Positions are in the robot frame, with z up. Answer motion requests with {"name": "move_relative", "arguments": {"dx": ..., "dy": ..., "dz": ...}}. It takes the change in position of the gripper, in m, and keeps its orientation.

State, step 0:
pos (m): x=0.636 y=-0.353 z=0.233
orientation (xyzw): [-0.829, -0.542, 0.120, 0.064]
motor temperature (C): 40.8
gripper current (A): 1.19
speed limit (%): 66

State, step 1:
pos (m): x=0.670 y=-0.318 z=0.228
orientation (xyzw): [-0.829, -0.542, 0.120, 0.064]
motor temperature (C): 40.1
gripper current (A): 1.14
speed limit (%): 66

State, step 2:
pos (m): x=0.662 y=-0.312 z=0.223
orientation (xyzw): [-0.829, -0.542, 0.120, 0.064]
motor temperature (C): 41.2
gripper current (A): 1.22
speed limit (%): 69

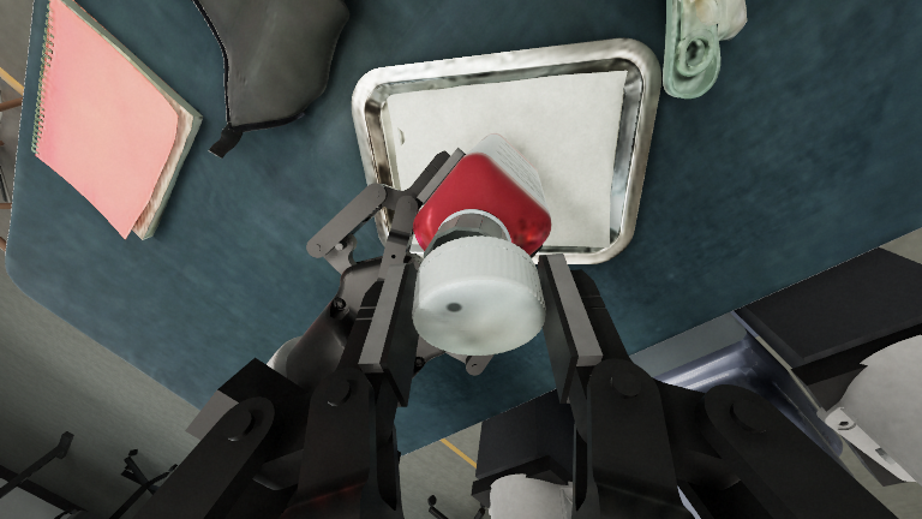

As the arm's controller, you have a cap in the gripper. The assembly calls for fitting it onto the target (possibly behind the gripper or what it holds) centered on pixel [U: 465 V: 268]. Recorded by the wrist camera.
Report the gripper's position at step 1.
x=0.670 y=-0.318 z=0.228

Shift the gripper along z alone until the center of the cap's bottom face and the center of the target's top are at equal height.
{"name": "move_relative", "arguments": {"dx": 0.000, "dy": 0.000, "dz": -0.014}}
